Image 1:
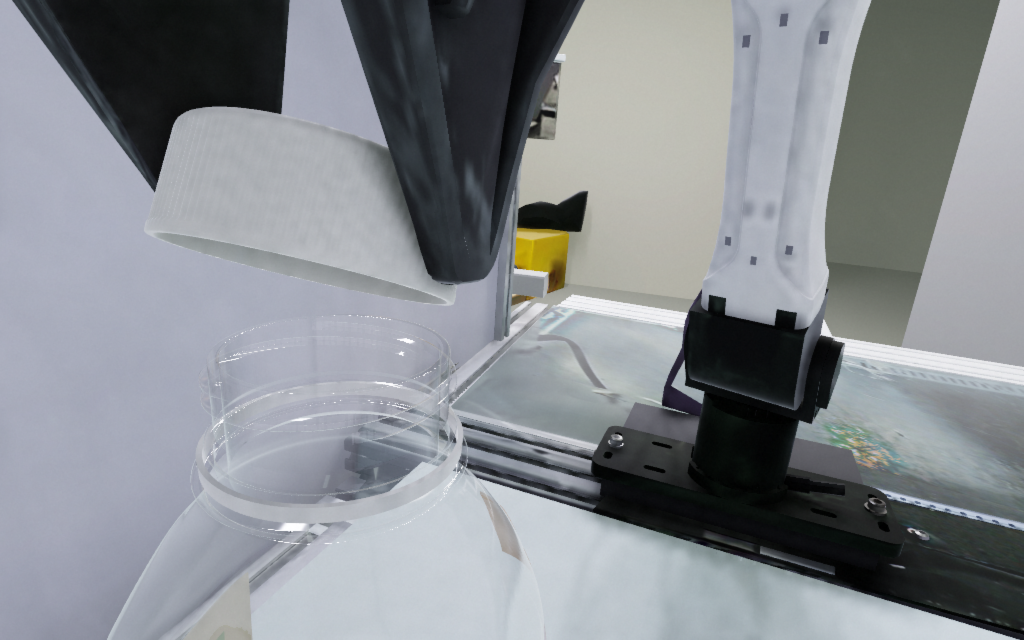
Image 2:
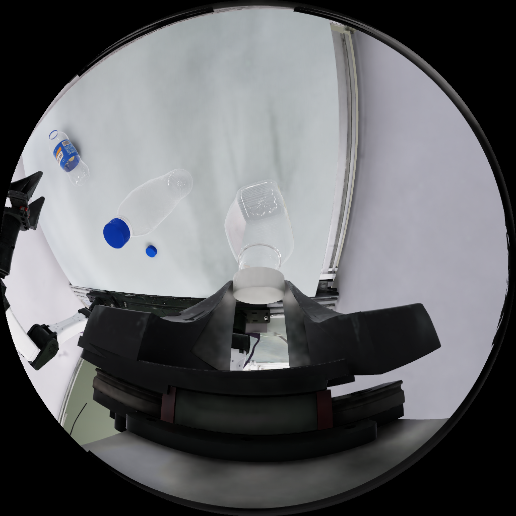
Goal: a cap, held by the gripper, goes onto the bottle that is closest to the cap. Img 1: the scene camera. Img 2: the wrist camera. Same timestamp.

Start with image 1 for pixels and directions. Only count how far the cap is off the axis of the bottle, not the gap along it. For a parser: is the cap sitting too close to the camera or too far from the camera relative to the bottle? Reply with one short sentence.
It is too close to the camera.

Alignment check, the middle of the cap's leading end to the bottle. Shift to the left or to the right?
Right

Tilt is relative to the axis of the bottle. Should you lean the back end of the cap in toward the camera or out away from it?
toward

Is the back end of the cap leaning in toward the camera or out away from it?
away

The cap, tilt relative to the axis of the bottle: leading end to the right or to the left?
Left

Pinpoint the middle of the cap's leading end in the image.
(312, 273)

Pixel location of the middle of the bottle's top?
(335, 346)

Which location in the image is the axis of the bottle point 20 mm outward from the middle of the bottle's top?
(332, 222)

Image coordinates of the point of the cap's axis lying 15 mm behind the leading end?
(335, 176)

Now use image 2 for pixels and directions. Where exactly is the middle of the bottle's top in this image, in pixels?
(259, 273)

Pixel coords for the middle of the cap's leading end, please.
(258, 279)

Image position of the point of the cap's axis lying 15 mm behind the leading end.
(258, 295)

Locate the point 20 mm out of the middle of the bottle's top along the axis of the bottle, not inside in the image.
(258, 289)

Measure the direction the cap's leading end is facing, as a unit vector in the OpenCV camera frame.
[0.01, -0.85, 0.53]

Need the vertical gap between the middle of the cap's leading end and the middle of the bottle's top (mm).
12.9 mm

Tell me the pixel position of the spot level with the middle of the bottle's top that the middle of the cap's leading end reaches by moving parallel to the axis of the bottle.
(259, 269)

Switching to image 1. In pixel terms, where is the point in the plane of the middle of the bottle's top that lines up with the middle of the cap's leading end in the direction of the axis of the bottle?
(315, 355)
